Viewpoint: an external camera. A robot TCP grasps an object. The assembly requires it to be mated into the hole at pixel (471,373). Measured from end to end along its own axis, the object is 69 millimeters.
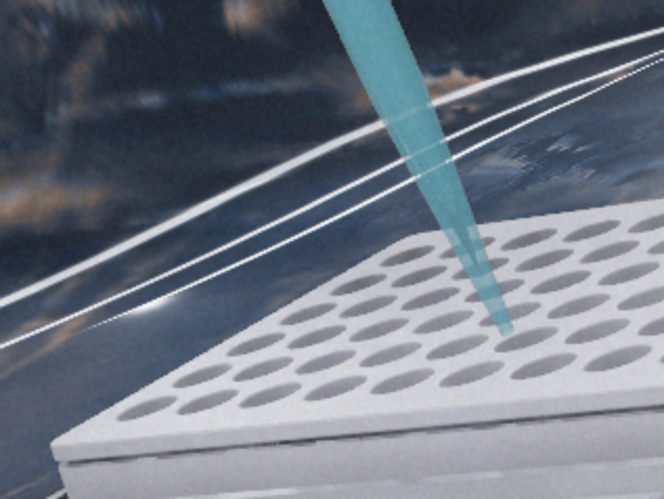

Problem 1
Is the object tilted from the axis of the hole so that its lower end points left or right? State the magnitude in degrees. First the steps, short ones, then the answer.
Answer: Lower end at (507, 333)
30 mm back along its center line: (402, 99)
If it were straight, that would be at (426, 80)
The difference has a component of 28.8 px left
At about 9.14 px/mm, that's 28.8 / 9.14 = 3.2 mm
Its top leans asin(3.2 / 30) = 6° that way, so its lower end points right
=> 6° right
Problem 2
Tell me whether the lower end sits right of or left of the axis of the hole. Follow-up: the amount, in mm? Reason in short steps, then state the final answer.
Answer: Lower end at (507, 333), hole at (471, 373)
Gap along the axis ≈ 3.4 mm
Pushed straight in, it lands at (516, 361)
Its miss has a component of 47.0 px right
Scale that way ≈ 8.93 px/mm
Offset = 47.0 / 8.93 = 5.3 mm
=> 5.3 mm right
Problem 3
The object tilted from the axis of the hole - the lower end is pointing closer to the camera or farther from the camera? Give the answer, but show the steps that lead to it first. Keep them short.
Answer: If it were straight, the object would be seen about 77° from end-on
It's seen about 68° from end-on
Its top leans 77 - 68 = 9° closer to the camera, so its lower end points farther from the camera
=> farther
